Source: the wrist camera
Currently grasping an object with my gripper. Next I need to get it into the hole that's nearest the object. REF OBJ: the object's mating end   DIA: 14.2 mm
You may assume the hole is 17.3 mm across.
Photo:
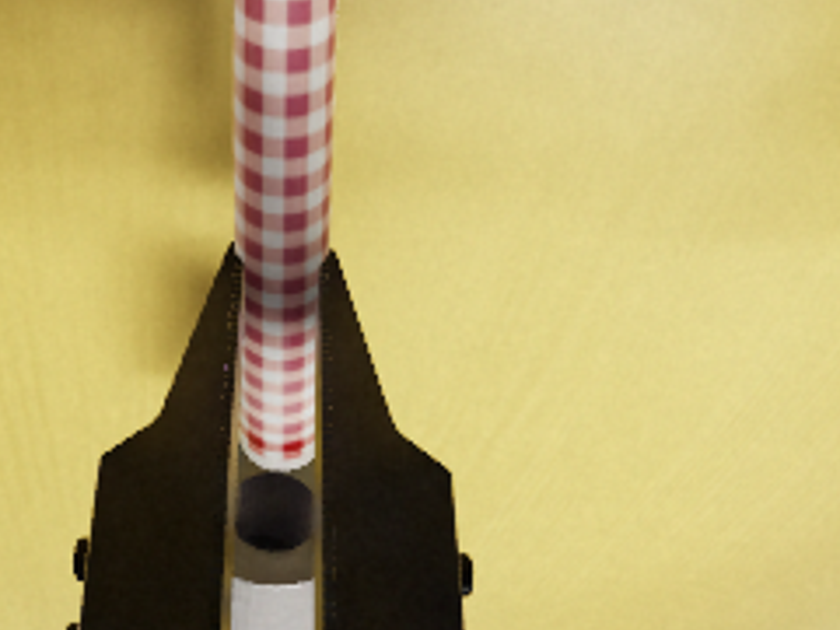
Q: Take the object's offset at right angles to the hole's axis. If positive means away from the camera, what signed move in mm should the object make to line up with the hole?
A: -2.9 mm
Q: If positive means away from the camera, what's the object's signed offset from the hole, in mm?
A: +2.9 mm
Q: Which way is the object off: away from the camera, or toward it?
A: away
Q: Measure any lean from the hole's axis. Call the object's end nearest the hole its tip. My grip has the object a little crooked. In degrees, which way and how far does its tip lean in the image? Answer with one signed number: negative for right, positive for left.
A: -4°
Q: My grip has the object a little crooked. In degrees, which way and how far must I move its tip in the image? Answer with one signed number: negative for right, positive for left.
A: 4°
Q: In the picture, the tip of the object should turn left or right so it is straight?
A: left
